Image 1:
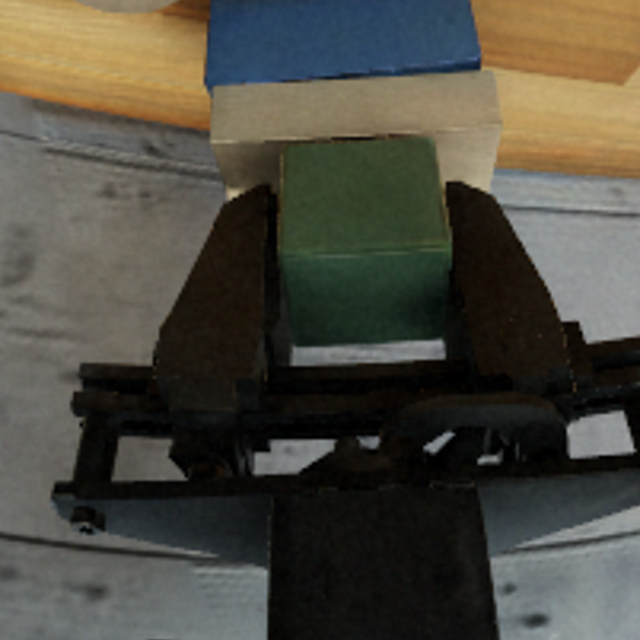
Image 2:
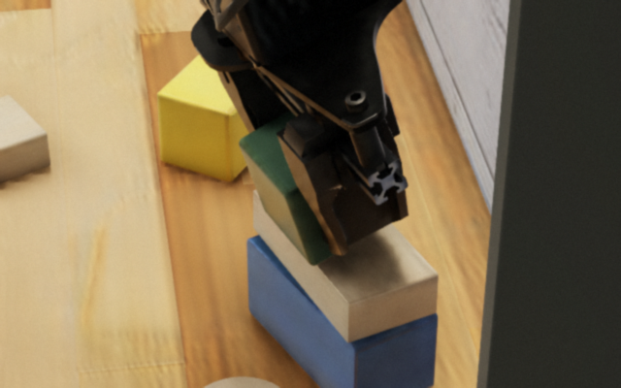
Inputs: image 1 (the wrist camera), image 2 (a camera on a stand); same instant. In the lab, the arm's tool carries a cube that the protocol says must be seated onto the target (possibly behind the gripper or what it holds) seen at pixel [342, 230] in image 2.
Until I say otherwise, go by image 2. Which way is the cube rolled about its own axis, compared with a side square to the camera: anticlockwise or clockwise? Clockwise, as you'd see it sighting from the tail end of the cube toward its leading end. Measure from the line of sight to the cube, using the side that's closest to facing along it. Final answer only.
anticlockwise

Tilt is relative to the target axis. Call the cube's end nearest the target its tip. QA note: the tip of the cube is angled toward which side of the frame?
Right

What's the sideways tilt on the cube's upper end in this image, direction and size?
Left, 15°

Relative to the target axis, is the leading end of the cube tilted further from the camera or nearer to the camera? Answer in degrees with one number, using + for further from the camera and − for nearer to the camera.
9

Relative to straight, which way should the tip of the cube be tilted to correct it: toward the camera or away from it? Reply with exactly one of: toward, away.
toward

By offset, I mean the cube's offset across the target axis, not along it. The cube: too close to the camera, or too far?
Too close

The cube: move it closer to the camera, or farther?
Farther
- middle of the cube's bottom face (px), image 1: (361, 190)
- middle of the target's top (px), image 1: (358, 172)
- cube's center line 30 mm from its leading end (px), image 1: (367, 301)
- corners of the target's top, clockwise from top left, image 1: (208, 142), (504, 125), (490, 193), (229, 208)
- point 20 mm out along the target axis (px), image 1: (363, 255)
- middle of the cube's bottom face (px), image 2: (331, 214)
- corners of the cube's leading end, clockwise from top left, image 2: (264, 212), (348, 162), (400, 217), (313, 270)
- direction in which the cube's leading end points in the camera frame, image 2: [0.26, 0.68, 0.68]
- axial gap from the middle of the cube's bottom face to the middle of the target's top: 6.8 mm
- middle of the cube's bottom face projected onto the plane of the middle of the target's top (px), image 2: (330, 233)
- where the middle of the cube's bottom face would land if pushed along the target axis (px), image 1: (359, 163)
